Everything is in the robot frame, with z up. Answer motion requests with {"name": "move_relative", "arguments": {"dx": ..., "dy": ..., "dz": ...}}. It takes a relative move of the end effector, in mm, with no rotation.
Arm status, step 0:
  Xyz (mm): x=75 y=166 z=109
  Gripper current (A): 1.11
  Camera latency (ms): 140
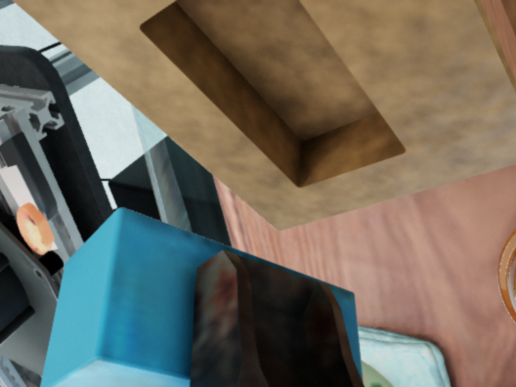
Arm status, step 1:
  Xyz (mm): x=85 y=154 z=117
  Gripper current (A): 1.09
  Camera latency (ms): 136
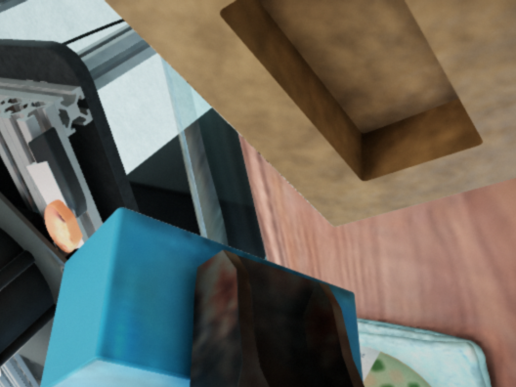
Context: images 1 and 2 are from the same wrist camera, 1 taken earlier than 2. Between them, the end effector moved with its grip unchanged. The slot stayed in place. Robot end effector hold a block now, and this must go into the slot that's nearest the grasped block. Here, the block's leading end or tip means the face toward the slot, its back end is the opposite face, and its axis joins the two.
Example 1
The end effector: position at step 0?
x=75 y=166 z=109
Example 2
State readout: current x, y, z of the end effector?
x=85 y=154 z=117
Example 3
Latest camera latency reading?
136 ms
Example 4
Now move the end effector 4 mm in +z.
{"name": "move_relative", "arguments": {"dx": 0, "dy": 0, "dz": 4}}
